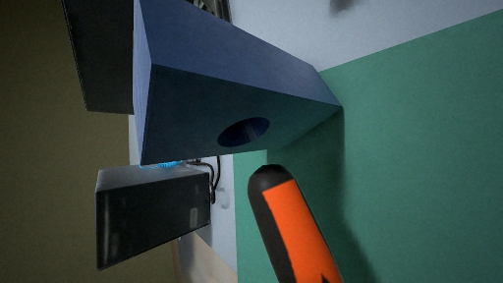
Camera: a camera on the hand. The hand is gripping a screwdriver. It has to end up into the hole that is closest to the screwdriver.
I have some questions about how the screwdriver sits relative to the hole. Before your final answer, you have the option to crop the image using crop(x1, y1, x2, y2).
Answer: crop(210, 53, 440, 283)
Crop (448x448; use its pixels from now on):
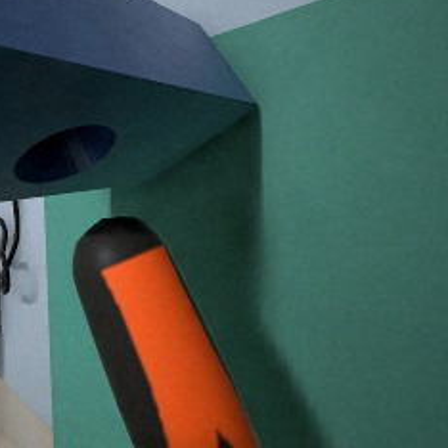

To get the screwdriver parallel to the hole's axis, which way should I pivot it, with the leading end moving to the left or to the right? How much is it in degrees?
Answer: 0 degrees

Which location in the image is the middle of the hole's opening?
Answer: (66, 157)

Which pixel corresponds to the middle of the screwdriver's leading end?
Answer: (101, 218)

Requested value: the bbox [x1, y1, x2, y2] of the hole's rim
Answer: [14, 124, 115, 183]

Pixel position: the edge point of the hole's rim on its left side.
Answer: (16, 178)

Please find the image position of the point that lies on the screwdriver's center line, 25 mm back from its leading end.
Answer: (135, 300)

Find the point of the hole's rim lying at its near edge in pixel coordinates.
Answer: (55, 133)

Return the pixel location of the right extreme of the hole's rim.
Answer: (116, 136)

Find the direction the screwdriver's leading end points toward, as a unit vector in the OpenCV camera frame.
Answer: [-0.37, -0.88, 0.30]

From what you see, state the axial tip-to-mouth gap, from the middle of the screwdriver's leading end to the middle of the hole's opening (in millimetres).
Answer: 23

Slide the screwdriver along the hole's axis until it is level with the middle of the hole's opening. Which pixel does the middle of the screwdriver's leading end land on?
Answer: (74, 154)
